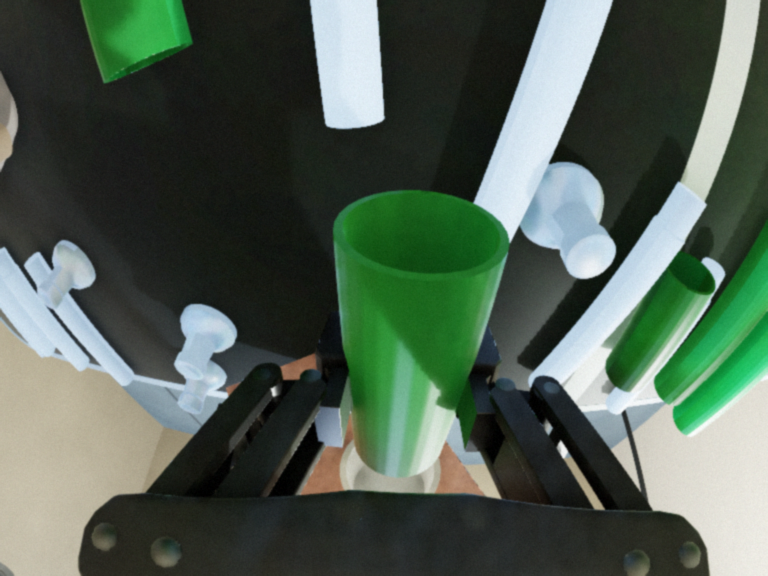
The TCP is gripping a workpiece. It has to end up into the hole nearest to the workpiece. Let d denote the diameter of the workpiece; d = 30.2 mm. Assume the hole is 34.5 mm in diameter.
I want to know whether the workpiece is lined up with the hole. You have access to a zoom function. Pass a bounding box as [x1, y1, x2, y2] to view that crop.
[180, 120, 620, 560]
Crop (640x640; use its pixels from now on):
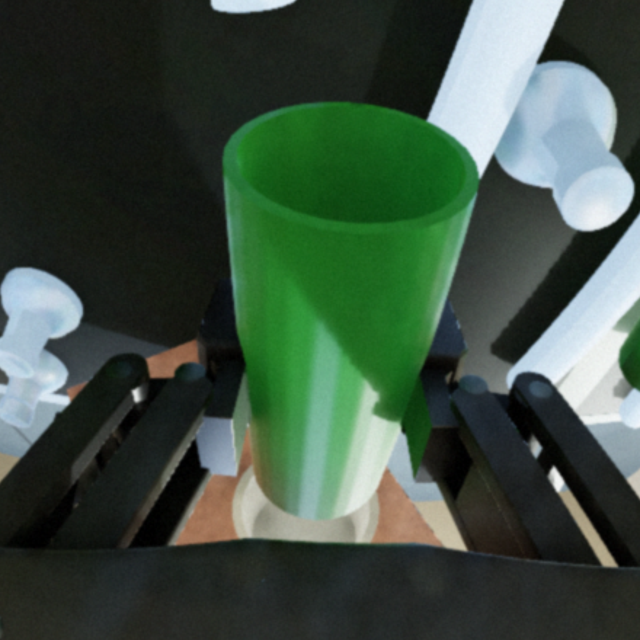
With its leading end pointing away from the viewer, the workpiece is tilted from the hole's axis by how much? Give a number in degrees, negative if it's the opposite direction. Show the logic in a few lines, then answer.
If it were straight, the workpiece would be seen about 22° from end-on
It's seen about 26° from end-on
Its back end leans 26 - 22 = 4° away from the viewer, so its leading end points toward the viewer
Answer: -4
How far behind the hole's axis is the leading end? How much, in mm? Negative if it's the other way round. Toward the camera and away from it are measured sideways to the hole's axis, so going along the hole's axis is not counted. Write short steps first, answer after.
Leading end at (318, 459), hole at (305, 507)
Gap along the axis ≈ 24.5 mm
Pushed straight in, it lands at (314, 491)
Its miss has a component of 16.9 px away from the viewer
Scale that way ≈ 3.38 px/mm
Offset = 16.9 / 3.38 = 5.0 mm
Answer: 5.0
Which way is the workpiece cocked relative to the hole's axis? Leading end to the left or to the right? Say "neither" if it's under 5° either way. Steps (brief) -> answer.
Leading end at (318, 459)
50 mm back along its center line: (335, 318)
If it were straight, that would be at (330, 336)
The difference has a component of 3.5 px to the right
At about 6.59 px/mm, that's 3.5 / 6.59 = 0.5 mm
Its back end leans asin(0.5 / 50) = 1° that way, so its leading end points to the left
Answer: neither
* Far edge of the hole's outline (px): (311, 450)
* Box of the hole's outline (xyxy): [241, 451, 369, 568]
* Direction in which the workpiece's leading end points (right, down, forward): [-0.02, 0.77, 0.64]
